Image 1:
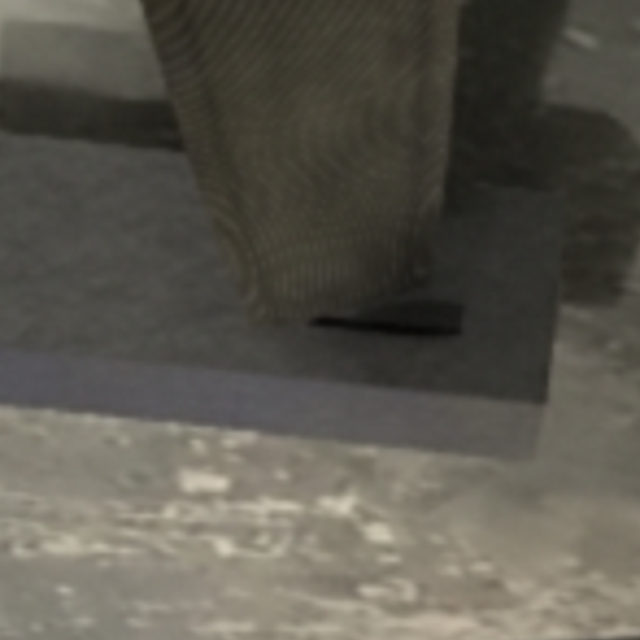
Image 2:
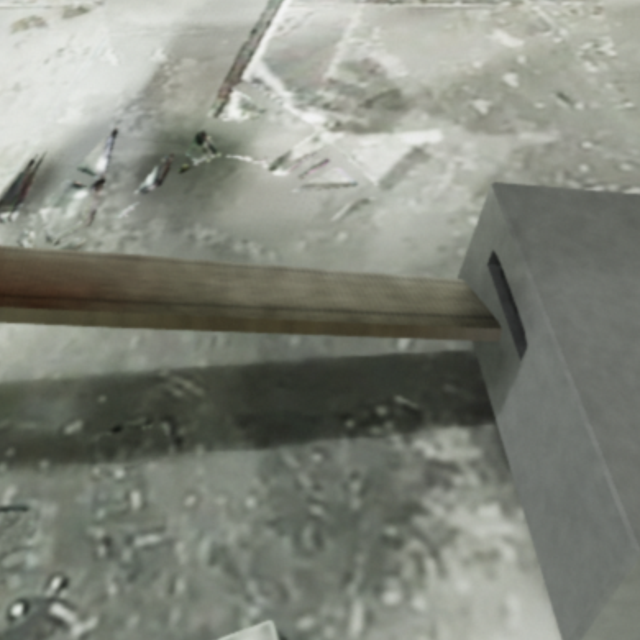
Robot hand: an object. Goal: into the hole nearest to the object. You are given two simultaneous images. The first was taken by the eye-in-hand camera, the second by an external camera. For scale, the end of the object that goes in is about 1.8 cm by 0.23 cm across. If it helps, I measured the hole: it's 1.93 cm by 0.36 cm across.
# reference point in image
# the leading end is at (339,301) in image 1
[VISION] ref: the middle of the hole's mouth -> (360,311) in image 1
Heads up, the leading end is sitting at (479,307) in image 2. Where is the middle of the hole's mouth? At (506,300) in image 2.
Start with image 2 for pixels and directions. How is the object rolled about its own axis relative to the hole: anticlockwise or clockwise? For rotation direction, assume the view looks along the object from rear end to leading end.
anticlockwise

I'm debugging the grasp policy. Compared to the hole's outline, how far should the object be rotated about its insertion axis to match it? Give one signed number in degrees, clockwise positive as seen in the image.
21.0°

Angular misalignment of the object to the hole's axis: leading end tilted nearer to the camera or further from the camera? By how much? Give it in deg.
1.0° further

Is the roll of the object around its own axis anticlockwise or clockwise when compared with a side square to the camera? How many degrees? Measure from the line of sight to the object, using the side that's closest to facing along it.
22.2° clockwise

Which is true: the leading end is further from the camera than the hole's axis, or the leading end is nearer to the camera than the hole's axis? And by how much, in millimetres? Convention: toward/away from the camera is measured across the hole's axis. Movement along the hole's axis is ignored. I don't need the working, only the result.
1.6 mm nearer
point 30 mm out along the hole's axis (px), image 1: (359,232)
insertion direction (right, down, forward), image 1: [-0.04, 0.27, 0.96]
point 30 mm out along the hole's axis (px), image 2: (294,286)
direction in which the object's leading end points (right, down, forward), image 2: [0.99, 0.07, 0.12]
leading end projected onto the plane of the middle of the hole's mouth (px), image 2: (511,309)
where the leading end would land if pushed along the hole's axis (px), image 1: (339,312)
